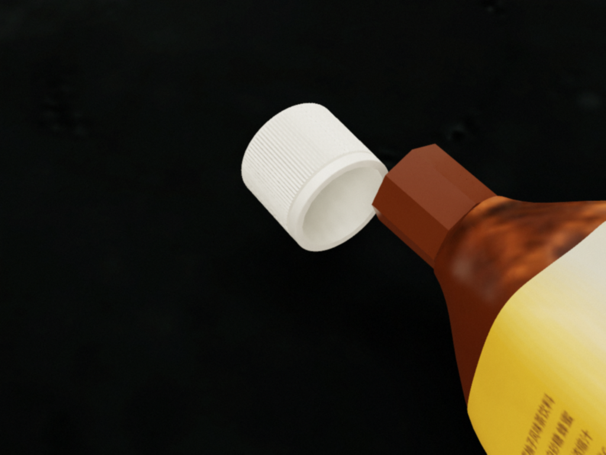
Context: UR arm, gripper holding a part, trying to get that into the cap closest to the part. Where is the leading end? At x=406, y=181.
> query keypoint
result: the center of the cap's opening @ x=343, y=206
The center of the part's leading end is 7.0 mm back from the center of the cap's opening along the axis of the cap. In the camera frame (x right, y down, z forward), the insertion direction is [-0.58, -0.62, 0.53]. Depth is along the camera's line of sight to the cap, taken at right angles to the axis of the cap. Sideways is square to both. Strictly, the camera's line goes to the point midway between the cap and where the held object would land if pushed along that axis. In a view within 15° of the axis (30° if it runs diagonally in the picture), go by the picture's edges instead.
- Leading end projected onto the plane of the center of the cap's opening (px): x=389, y=164
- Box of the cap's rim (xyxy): [302, 166, 382, 245]
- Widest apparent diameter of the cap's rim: 100 px
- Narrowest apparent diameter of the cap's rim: 52 px
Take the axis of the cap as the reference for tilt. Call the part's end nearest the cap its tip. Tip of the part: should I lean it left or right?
Right.
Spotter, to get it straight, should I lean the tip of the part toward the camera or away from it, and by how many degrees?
Away from the camera, 5°
